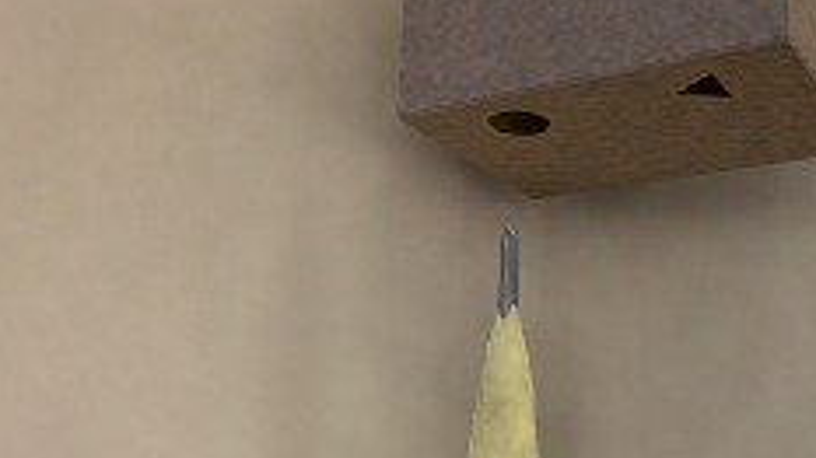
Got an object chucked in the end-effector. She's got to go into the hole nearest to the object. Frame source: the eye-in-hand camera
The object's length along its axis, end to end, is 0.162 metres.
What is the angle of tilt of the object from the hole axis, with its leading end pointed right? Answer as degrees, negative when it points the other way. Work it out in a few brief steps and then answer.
Leading end at [510, 227]
20 mm back along its center line: [504, 411]
If it were straight, that would be at [502, 411]
The difference has a component of 2.3 px right
At about 9.64 px/mm, that's 2.3 / 9.64 = 0.2 mm
Its rear end leans asin(0.2 / 20) = 1° that way, so its leading end points left
Answer: -1

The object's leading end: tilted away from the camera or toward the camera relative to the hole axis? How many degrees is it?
0 deg

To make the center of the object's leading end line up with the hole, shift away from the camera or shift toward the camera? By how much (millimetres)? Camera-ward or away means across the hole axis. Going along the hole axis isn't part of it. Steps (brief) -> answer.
Leading end at [510, 227], hole at [519, 123]
Gap along the axis ≈ 15.1 mm
Pushed straight in, it lands at [516, 95]
Its miss has a component of 27.6 px toward the camera
Scale that way ≈ 3.58 px/mm
Offset = 27.6 / 3.58 = 7.7 mm
Answer: Away, 7.7 mm

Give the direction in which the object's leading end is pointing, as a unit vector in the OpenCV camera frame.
[0.02, -0.98, 0.18]

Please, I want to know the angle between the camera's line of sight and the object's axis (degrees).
73 deg
